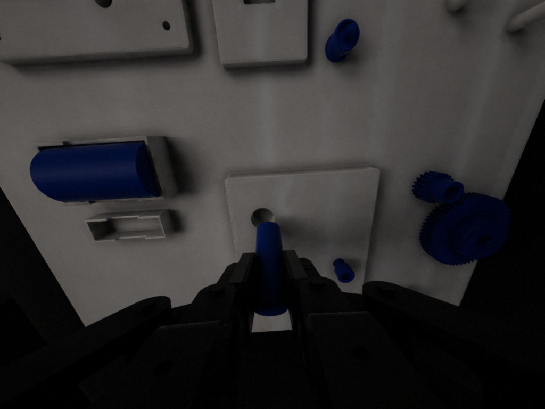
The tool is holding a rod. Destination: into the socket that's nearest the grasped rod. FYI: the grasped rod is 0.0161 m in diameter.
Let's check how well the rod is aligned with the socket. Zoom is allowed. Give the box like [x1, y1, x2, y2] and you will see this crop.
[180, 160, 360, 340]
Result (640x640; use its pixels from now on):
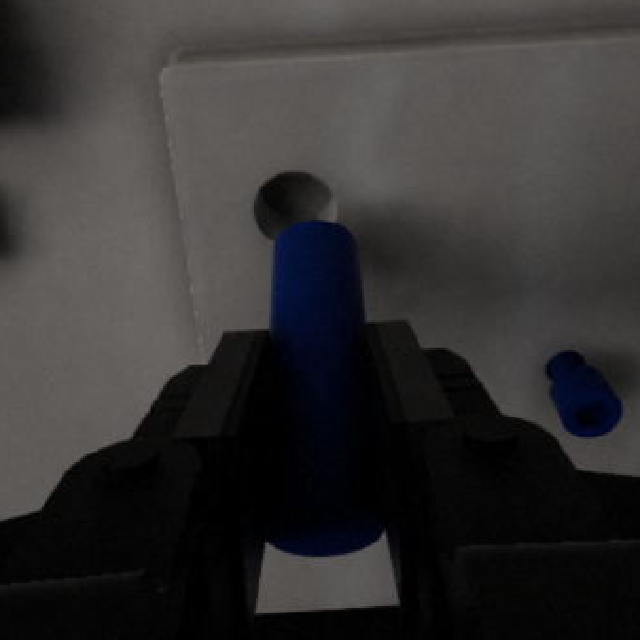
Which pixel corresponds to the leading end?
[315, 249]
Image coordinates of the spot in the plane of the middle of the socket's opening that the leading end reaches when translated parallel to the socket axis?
[315, 221]
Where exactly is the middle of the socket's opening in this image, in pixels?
[295, 210]
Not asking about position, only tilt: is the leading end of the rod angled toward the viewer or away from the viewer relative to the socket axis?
toward
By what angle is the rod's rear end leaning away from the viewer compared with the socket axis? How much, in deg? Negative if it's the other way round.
18
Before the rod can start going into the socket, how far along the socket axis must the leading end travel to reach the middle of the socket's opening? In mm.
12 mm
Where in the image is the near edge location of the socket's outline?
[296, 171]
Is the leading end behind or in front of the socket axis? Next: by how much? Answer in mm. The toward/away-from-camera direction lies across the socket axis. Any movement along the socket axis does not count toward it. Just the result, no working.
2 mm behind
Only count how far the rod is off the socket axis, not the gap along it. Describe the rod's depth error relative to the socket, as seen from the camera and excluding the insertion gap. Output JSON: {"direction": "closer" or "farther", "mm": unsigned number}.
{"direction": "farther", "mm": 2}
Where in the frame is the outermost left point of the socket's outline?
[253, 209]
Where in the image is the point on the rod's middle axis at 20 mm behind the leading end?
[318, 339]
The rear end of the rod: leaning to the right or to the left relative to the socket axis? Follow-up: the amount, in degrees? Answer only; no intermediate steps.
2 deg right
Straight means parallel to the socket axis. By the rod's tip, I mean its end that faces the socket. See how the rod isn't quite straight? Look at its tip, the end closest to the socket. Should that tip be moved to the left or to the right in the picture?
Right
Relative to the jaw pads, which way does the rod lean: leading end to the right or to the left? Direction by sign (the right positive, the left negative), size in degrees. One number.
1
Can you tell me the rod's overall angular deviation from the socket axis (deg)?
18
